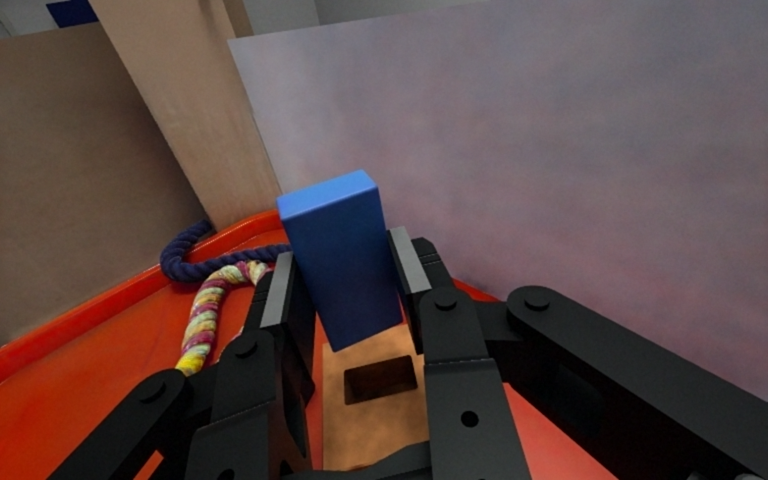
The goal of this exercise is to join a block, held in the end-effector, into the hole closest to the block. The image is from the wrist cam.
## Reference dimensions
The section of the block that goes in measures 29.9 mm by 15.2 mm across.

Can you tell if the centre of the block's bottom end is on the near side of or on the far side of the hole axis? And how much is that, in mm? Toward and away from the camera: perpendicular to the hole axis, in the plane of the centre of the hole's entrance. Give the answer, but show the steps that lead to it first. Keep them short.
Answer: Lower end at (364, 325), hole at (379, 379)
Gap along the axis ≈ 29.2 mm
Pushed straight in, it lands at (377, 367)
Its miss has a component of 11.0 px to the far side
Scale that way ≈ 1.98 px/mm
Offset = 11.0 / 1.98 = 5.6 mm
Answer: far side, 5.6 mm
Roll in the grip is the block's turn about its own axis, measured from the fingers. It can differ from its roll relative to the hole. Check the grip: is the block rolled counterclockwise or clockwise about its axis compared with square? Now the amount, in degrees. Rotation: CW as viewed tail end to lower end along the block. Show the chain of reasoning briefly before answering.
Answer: Across its lower end, its midline runs from (328, 340) to (397, 310)
Square in the fingers, that would run from (327, 333) to (400, 316)
So it's rolled about 13° counterclockwise
Answer: counterclockwise, 13°
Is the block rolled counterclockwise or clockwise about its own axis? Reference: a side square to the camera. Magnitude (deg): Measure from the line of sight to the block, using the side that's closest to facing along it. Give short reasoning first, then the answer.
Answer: Across its lower end, its midline runs from (328, 340) to (397, 310)
Square to the camera, that would run from (328, 337) to (399, 313)
So it's rolled about 6° counterclockwise
Answer: counterclockwise, 6°
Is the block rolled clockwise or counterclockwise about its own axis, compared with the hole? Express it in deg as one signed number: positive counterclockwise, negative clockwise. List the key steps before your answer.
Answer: Across its lower end, its midline runs from (328, 340) to (397, 310)
Matched to the hole, that would run from (327, 333) to (400, 316)
So it's rolled about 14° counterclockwise
Answer: +14
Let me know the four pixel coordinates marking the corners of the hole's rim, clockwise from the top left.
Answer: (343, 370), (410, 354), (419, 388), (344, 406)
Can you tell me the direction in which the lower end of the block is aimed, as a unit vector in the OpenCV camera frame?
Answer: [0.17, 0.80, 0.57]
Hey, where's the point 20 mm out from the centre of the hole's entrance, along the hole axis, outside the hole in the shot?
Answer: (370, 350)
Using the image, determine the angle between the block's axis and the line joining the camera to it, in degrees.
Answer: 42°
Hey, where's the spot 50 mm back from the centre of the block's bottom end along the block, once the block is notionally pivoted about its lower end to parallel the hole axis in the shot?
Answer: (331, 221)
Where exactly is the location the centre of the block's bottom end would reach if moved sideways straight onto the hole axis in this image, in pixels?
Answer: (365, 336)
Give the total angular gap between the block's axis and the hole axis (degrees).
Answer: 0°
